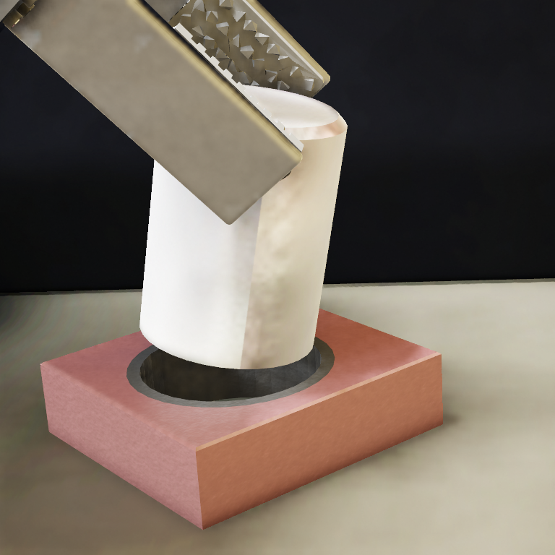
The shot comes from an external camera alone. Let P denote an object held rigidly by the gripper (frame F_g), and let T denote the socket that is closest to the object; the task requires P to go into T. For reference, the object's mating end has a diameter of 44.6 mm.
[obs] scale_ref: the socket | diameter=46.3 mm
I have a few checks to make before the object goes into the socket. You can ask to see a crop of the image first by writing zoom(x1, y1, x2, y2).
zoom(100, 130, 400, 430)
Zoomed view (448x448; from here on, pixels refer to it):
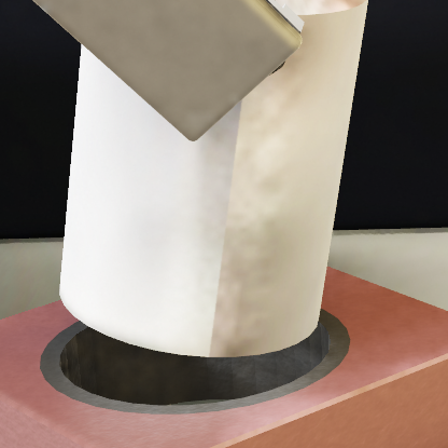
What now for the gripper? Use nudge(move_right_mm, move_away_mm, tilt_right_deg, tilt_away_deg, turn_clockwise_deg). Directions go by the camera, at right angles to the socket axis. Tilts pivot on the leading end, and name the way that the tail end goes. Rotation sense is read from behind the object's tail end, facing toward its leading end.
nudge(0.4, -1.0, -11, 2, 0)
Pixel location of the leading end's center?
[189, 306]
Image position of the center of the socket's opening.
[195, 348]
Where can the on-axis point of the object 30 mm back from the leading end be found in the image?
[209, 140]
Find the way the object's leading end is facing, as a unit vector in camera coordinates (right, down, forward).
[-0.13, 0.93, 0.35]
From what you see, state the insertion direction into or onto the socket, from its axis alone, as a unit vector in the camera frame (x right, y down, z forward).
[0.06, 0.94, 0.33]
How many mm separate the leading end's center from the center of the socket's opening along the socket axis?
7.3 mm
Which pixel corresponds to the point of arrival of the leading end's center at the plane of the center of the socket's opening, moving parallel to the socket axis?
[192, 346]
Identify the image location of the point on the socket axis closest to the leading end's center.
[191, 308]
